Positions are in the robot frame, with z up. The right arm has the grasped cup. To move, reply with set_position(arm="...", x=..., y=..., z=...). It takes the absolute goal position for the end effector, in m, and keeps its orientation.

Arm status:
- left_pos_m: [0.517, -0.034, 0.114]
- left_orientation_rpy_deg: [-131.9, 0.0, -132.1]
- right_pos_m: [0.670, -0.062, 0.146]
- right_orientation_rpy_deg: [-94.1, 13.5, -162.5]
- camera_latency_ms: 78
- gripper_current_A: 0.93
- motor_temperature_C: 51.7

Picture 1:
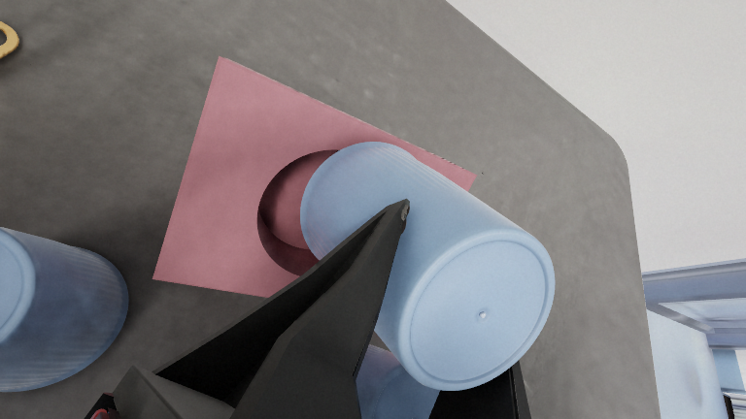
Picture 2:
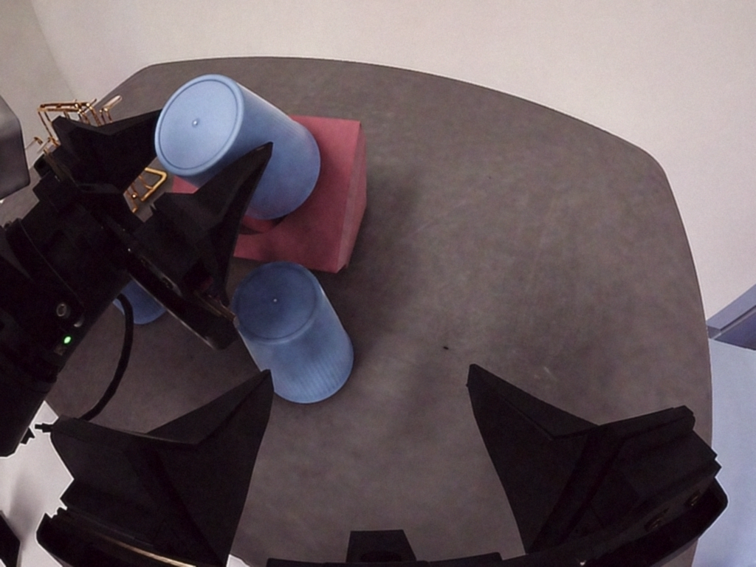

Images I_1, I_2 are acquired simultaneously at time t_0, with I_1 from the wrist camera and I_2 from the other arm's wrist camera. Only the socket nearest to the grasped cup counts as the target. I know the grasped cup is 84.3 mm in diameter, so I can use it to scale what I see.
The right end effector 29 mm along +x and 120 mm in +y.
set_position(arm="right", x=0.699, y=0.058, z=0.146)

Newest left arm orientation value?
[-131.9, 0.0, -132.1]
